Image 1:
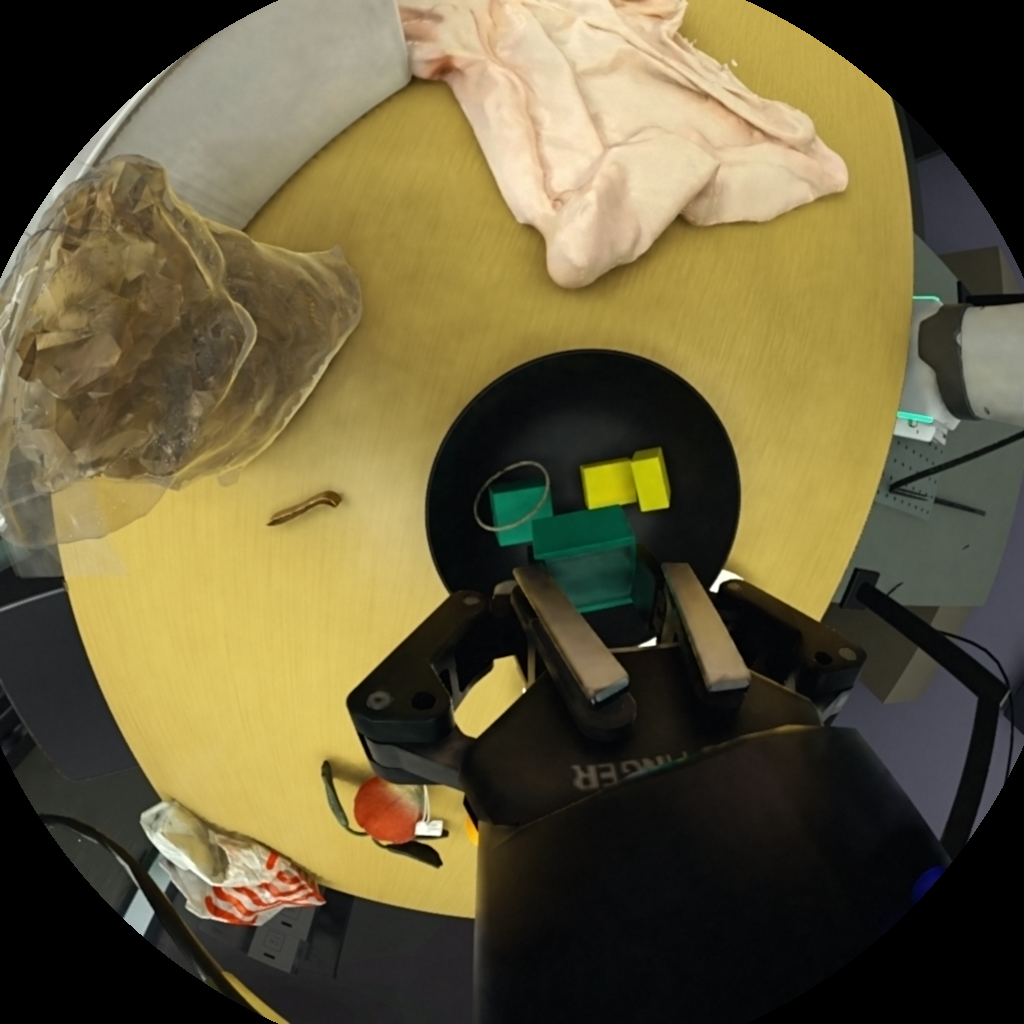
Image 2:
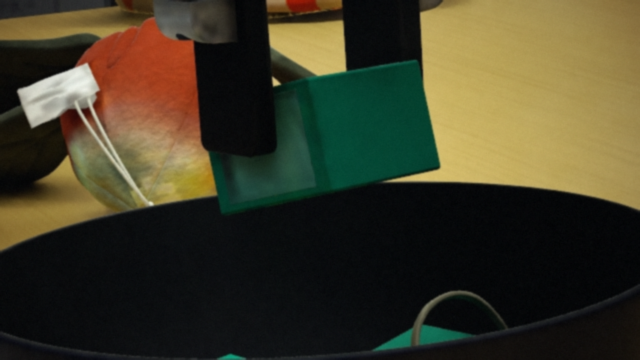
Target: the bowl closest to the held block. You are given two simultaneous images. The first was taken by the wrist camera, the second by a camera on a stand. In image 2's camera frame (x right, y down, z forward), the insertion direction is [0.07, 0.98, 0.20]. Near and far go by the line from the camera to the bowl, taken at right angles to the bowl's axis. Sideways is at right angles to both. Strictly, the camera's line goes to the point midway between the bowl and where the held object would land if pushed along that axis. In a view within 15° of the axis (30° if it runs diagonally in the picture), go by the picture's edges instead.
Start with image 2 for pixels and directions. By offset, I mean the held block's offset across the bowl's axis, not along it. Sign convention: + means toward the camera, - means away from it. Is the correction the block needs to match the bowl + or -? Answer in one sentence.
The correction is +.
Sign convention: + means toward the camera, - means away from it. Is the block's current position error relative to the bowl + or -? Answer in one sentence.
The error is -.
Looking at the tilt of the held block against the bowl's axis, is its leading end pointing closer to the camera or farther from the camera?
Closer
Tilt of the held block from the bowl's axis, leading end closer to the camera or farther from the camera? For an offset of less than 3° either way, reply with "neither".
Closer
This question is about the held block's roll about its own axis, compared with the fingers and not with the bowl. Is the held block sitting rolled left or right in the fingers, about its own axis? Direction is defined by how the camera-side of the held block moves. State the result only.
Right
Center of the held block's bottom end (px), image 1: [580, 543]
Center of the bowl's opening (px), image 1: [596, 523]
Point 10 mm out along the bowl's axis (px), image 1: [600, 530]
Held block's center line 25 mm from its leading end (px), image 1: [589, 578]
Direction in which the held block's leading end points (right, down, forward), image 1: [0.00, -0.52, 0.86]
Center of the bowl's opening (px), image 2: [315, 258]
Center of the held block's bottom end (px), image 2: [332, 192]
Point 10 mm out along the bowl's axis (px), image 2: [312, 217]
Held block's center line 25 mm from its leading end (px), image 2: [310, 89]
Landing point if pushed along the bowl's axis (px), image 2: [335, 247]
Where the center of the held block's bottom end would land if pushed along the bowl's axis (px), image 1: [575, 533]
